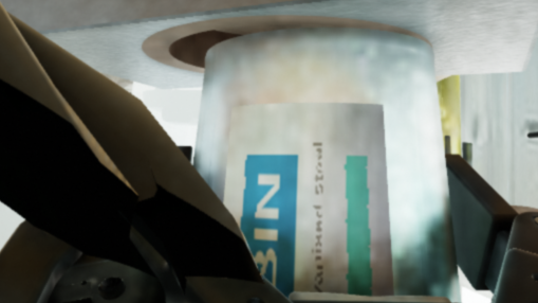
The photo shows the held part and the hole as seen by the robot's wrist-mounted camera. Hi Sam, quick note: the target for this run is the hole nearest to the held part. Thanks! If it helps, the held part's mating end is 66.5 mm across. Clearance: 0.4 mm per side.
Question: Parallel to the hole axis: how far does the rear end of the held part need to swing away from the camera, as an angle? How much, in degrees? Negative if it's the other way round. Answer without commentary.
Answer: 1
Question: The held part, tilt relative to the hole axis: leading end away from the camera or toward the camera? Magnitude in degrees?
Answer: Away, 1°
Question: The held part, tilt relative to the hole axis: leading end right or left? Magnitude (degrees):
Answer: 0°
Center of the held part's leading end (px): (315, 57)
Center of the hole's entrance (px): (283, 55)
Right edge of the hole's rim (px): (400, 55)
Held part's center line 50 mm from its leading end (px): (314, 230)
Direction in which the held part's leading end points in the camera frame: [0.02, -1.00, 0.08]
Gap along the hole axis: 0.07 cm
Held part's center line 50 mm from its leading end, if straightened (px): (313, 230)
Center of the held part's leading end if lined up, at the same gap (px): (283, 58)
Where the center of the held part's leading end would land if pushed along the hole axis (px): (315, 55)
